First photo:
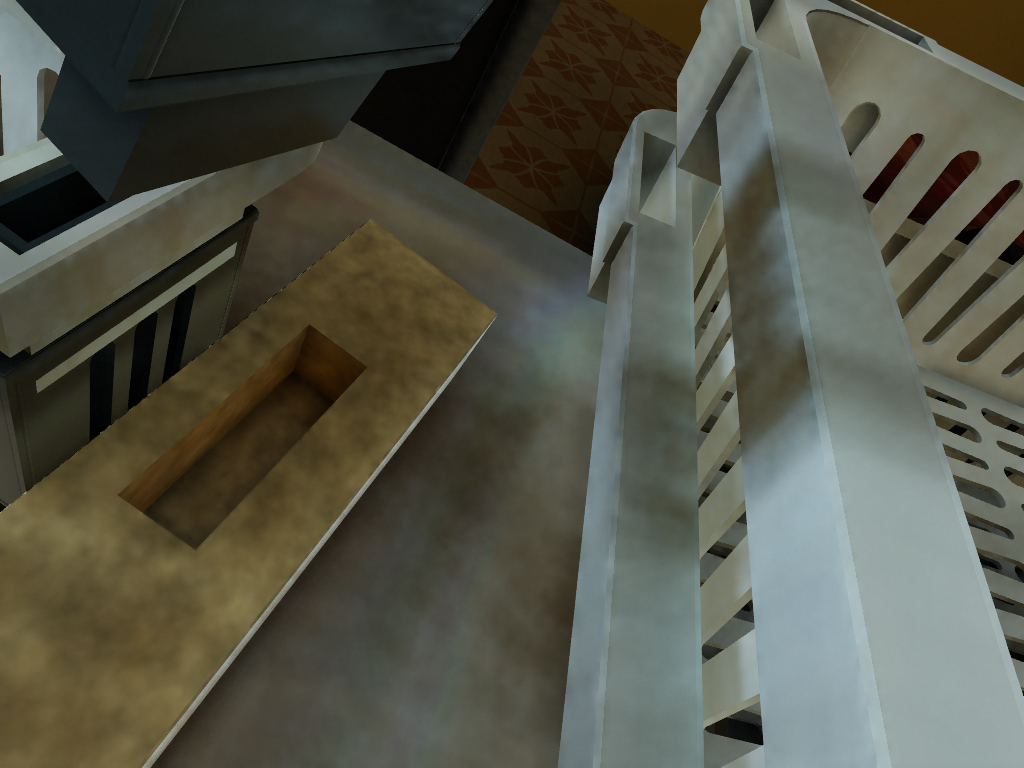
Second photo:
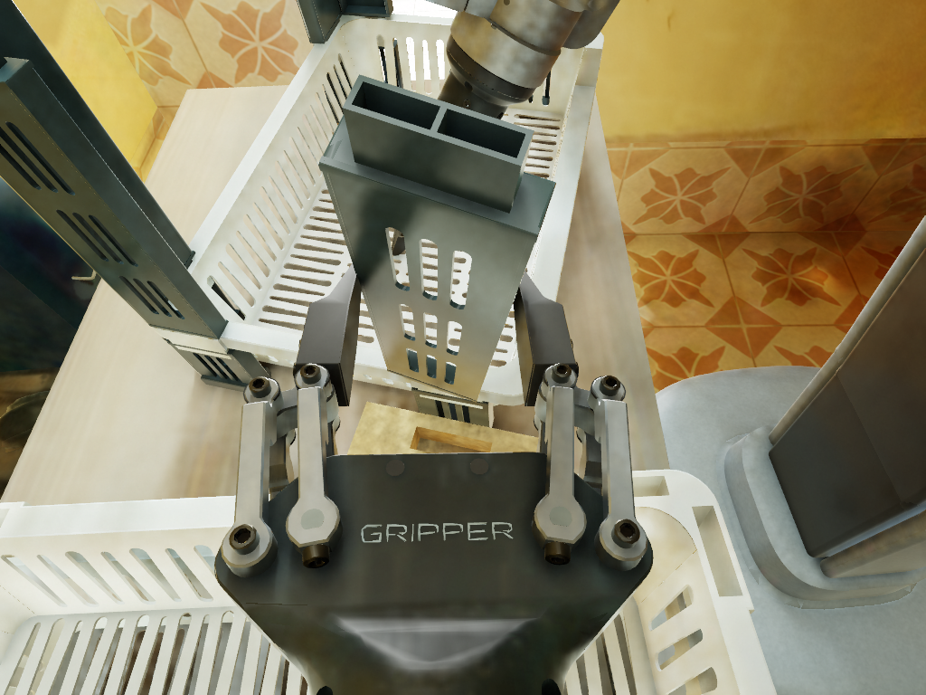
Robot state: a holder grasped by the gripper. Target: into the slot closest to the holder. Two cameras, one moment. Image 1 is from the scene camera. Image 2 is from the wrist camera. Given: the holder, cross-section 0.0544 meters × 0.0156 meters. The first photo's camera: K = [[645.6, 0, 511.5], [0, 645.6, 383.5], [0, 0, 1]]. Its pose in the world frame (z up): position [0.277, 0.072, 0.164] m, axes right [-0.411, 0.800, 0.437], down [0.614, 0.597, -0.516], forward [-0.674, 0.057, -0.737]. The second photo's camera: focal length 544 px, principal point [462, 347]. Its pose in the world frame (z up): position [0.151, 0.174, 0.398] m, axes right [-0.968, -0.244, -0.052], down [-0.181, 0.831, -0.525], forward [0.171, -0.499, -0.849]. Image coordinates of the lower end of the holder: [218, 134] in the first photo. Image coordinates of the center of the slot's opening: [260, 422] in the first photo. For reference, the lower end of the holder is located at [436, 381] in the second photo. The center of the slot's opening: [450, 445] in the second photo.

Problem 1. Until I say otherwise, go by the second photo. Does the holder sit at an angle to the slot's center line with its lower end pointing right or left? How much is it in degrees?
2.8° left

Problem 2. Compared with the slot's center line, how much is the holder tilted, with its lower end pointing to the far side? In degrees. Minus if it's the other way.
15.6

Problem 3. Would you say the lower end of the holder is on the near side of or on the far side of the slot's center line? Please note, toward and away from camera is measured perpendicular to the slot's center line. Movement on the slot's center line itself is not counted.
Far side

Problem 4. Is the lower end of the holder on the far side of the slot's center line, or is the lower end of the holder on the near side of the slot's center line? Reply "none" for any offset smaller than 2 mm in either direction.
Far side

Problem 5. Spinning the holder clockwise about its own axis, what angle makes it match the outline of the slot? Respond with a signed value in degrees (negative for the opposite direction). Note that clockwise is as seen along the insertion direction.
-5.0

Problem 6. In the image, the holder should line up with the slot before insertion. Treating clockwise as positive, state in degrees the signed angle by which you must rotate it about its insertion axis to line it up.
-5.0°
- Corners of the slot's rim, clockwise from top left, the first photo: [117, 495], [309, 324], [367, 367], [195, 550]
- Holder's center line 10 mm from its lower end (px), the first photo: [253, 74]
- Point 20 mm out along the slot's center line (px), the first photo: [276, 371]
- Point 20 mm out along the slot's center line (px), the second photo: [448, 434]
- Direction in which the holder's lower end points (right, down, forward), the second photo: [-0.05, 0.29, 0.96]
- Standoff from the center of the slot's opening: 69.2 mm
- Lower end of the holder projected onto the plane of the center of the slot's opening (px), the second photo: [445, 427]
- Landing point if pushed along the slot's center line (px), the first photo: [183, 409]

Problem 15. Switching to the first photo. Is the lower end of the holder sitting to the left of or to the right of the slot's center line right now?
Left

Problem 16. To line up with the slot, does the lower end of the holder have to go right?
Yes

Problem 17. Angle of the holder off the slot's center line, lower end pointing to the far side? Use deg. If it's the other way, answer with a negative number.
-1.3
